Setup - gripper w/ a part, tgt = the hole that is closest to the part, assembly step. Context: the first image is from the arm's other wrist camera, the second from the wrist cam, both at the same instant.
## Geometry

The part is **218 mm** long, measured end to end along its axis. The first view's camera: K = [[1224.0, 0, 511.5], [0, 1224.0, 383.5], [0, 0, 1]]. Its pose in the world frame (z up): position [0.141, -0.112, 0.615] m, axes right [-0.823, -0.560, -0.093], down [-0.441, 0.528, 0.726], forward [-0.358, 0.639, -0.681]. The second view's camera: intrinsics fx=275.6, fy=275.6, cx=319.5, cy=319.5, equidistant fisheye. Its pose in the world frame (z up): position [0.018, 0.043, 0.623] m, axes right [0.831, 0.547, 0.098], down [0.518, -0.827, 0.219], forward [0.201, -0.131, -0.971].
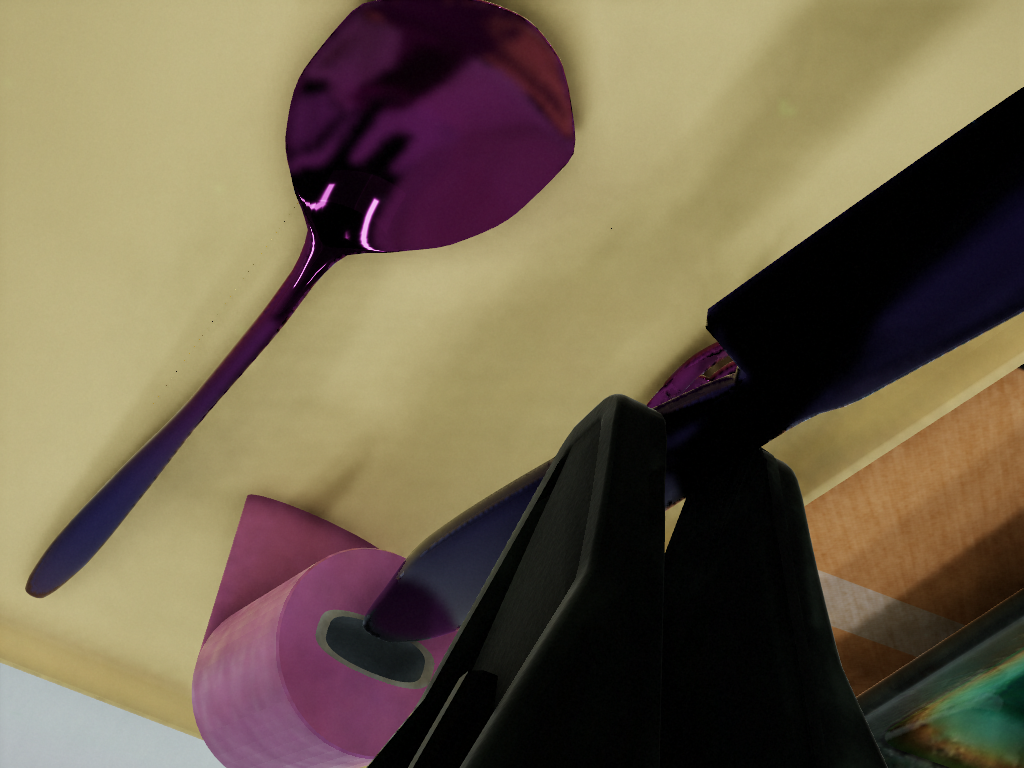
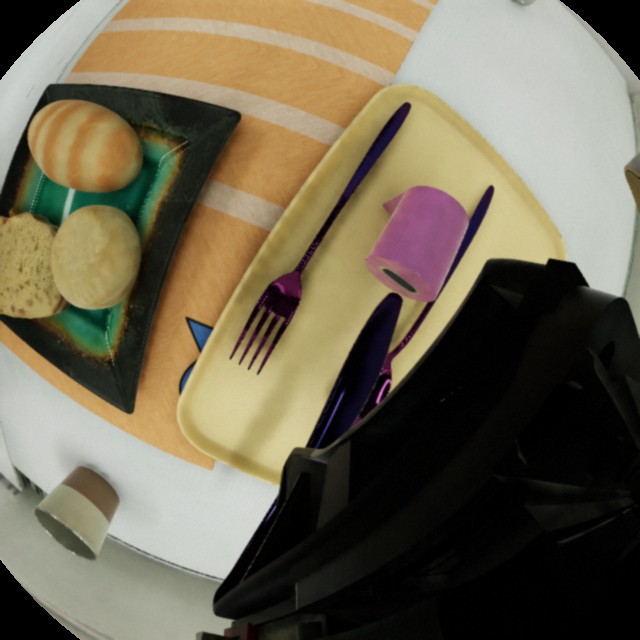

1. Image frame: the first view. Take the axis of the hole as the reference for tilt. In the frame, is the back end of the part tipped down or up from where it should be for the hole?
up
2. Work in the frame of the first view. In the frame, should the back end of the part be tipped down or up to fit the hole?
down
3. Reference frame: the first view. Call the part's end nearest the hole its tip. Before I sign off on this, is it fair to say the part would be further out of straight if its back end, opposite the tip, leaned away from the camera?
No
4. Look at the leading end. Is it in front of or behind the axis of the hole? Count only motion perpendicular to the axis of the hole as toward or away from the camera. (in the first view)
In front
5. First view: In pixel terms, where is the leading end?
(379, 630)
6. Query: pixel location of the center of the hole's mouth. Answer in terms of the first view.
(376, 649)
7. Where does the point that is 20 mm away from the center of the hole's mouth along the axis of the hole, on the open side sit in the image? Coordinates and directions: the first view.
(430, 625)
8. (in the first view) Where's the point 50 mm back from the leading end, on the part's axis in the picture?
(512, 547)
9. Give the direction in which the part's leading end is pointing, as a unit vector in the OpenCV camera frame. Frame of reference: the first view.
[-0.46, 0.39, 0.80]
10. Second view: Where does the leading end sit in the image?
(397, 293)
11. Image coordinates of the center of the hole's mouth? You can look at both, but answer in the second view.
(399, 280)
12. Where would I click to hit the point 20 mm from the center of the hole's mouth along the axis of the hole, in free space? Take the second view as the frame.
(379, 318)
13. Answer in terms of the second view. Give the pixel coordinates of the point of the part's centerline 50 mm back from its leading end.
(350, 392)
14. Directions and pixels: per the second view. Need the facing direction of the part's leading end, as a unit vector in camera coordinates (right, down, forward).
[0.44, -0.89, 0.07]
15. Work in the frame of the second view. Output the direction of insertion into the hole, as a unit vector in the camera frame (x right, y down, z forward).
[0.51, -0.85, 0.08]
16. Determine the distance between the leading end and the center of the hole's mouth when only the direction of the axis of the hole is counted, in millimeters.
5.2 mm
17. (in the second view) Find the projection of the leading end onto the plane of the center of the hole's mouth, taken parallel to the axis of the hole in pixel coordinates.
(402, 284)
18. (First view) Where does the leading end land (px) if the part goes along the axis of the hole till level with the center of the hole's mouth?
(366, 636)
